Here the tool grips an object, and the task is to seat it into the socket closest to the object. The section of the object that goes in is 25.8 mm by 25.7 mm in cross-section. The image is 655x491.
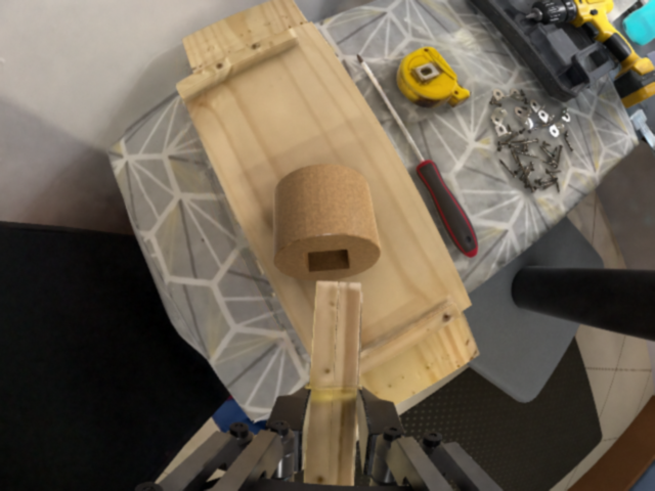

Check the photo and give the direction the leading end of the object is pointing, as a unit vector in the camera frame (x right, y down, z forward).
[0.06, -0.89, 0.46]

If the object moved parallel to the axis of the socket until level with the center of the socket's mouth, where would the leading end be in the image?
[336, 257]

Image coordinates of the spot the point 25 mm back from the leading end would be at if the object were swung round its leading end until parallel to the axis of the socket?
[344, 332]

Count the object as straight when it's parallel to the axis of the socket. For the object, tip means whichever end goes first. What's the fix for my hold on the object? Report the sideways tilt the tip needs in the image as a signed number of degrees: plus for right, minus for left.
-8°

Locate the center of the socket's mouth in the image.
[327, 261]

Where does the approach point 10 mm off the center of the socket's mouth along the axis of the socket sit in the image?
[329, 276]

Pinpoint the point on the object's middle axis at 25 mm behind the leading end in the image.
[337, 333]

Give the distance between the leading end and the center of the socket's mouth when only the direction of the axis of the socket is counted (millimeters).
20.3

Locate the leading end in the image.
[340, 289]

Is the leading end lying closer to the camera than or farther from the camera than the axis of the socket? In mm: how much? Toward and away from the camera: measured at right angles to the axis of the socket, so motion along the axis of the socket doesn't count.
4.6 mm closer

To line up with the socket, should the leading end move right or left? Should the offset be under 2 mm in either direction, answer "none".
Left

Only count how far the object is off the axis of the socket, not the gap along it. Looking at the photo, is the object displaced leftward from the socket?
No
